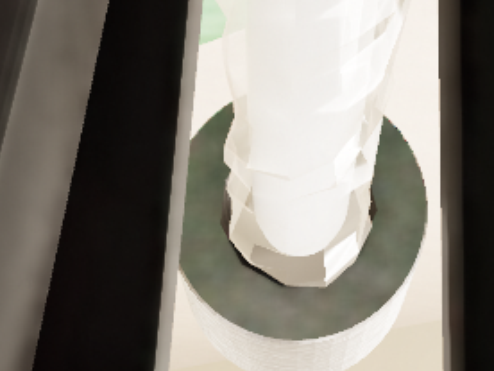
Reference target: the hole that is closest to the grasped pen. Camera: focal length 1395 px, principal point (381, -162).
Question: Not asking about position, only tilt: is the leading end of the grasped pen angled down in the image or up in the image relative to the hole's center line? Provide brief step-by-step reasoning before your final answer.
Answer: Leading end at (300, 222)
30 mm back along its center line: (306, 111)
If it were straight, that would be at (302, 149)
The difference has a component of 39.2 px up in the image
At about 9.76 px/mm, that's 39.2 / 9.76 = 4.0 mm
Its tail end leans asin(4.0 / 30) = 8° that way, so its leading end points down in the image
Answer: Down

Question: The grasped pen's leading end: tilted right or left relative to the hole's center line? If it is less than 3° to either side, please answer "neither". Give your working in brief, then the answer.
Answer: Leading end at (300, 222)
30 mm back along its center line: (306, 111)
If it were straight, that would be at (302, 149)
The difference has a component of 2.6 px right
At about 9.98 px/mm, that's 2.6 / 9.98 = 0.3 mm
Its tail end leans asin(0.3 / 30) = 1° that way, so its leading end points left
Answer: neither

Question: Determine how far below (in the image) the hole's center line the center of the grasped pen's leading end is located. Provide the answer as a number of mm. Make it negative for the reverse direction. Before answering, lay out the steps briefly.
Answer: Leading end at (300, 222), hole at (298, 206)
Gap along the axis ≈ 3.5 mm
Pushed straight in, it lands at (300, 229)
Its miss has a component of 23.4 px down in the image
Scale that way ≈ 8.34 px/mm
Offset = 23.4 / 8.34 = 2.8 mm
Answer: 2.8

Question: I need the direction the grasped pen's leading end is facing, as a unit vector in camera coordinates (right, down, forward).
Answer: [-0.07, 0.59, 0.80]
